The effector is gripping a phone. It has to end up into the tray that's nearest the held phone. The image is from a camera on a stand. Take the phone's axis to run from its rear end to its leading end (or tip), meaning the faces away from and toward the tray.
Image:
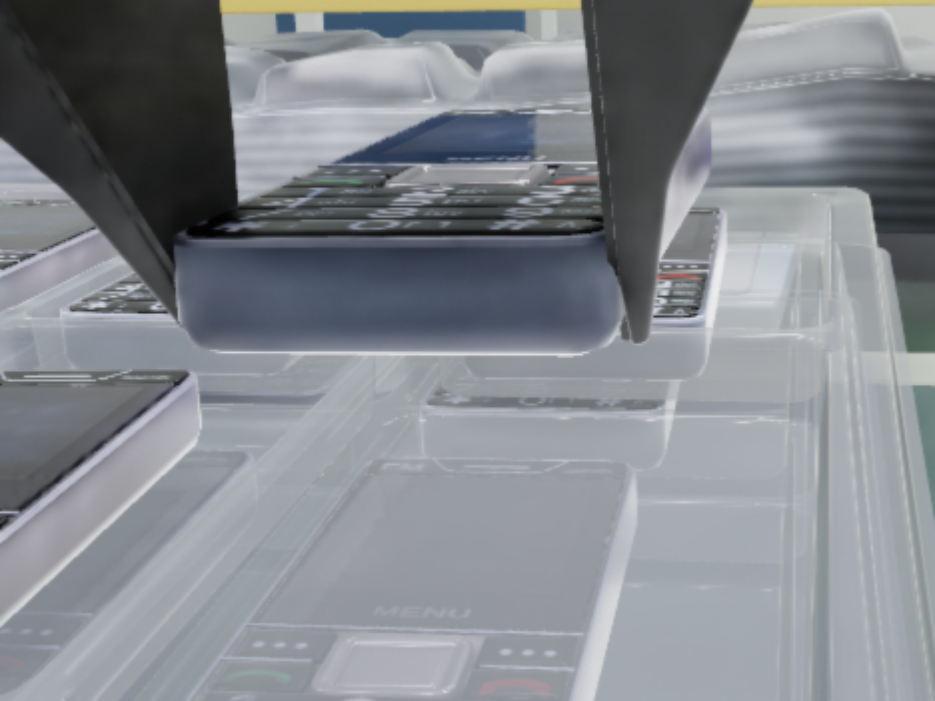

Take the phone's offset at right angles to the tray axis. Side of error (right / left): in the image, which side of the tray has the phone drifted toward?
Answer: Left

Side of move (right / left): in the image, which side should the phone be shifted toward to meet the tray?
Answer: Right

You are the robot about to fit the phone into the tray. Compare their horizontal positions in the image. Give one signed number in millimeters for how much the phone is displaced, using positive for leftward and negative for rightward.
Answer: +5 mm

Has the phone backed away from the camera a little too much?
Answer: Yes
